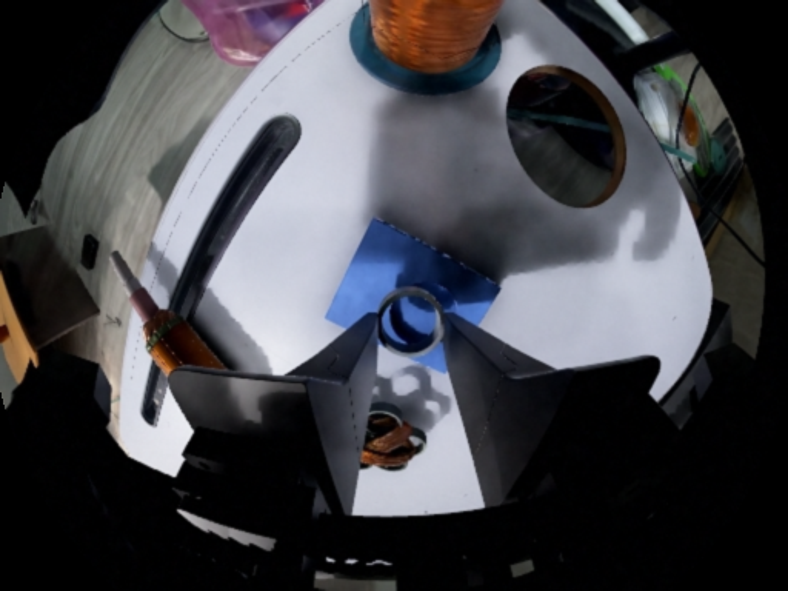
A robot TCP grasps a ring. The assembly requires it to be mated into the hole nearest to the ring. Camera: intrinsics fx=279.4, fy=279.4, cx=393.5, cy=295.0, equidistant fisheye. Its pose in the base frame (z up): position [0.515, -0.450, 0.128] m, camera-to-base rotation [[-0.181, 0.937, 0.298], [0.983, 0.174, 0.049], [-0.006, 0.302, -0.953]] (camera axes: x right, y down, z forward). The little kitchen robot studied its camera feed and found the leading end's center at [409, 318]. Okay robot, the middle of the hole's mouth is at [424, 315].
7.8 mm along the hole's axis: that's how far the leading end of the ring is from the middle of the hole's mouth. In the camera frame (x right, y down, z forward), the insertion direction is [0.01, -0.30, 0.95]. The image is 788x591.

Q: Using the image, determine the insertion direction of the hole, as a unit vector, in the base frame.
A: [0.00, 0.00, -1.00]
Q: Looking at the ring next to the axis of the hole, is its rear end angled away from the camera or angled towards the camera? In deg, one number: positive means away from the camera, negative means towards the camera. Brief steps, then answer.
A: If it were straight, the ring would be seen about 22° from end-on
It's seen about 17° from end-on
Its rear end leans 22 - 17 = 5° towards the camera, so its leading end points away from the camera
Final answer: -5
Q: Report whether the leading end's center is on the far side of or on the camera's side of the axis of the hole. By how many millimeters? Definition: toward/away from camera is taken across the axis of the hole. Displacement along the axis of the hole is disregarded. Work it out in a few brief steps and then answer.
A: Leading end at [409, 318], hole at [424, 315]
Gap along the axis ≈ 7.8 mm
Pushed straight in, it lands at [408, 311]
Its miss has a component of 7.4 px towards the camera
Scale that way ≈ 2.08 px/mm
Offset = 7.4 / 2.08 = 3.6 mm
Final answer: 3.6 mm to the camera's side
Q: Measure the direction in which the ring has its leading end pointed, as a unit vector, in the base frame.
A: [0.11, -0.01, -0.99]
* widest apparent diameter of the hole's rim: 69 px
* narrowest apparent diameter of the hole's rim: 64 px
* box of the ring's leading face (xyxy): [376, 286, 441, 348]
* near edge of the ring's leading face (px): [402, 286]
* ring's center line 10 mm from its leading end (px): [411, 325]
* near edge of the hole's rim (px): [418, 282]
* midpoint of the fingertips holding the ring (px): [405, 325]
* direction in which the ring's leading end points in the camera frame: [-0.02, -0.20, 0.98]
